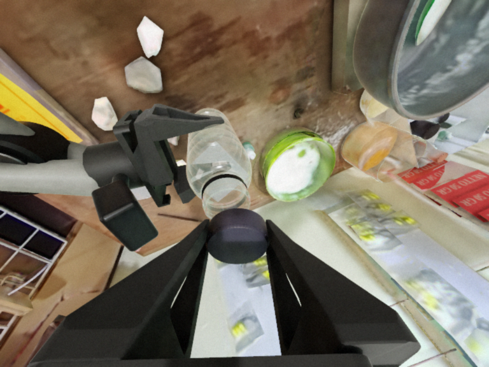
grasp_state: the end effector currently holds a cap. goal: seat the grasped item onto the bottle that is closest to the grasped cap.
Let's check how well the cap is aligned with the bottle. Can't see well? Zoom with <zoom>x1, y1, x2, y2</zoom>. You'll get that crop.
<zoom>170, 140, 280, 250</zoom>
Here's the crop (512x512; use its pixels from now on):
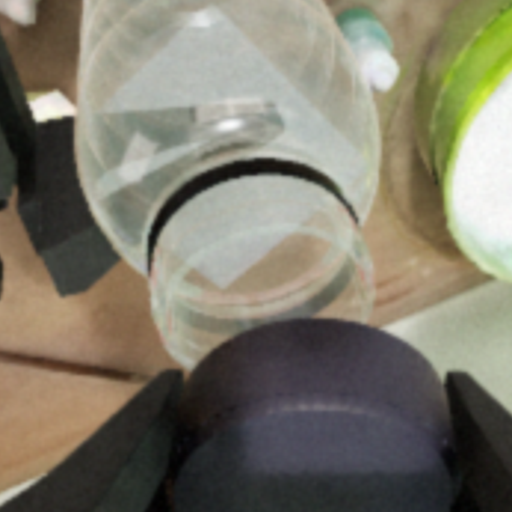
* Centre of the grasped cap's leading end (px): (314, 416)
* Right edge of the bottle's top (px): (375, 284)
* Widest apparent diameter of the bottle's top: 221 px
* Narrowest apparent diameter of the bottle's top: 154 px
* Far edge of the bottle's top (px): (286, 380)
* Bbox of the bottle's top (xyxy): [157, 224, 375, 385]
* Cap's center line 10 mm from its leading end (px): (314, 476)
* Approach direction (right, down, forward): [-0.23, -0.59, 0.77]
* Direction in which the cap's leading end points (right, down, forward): [-0.03, -0.57, 0.82]
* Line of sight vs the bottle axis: 45.5°

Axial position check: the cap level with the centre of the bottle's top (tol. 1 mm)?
No
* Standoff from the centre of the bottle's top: 23 mm
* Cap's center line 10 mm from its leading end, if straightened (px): (329, 477)
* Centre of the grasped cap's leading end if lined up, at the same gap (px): (294, 421)

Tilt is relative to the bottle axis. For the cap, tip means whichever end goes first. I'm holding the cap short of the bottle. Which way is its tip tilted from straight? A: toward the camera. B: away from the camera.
B

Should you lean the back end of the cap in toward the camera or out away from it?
away

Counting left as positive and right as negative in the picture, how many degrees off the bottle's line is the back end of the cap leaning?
11.2°

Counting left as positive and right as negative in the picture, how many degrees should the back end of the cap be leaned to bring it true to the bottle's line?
-11.2°
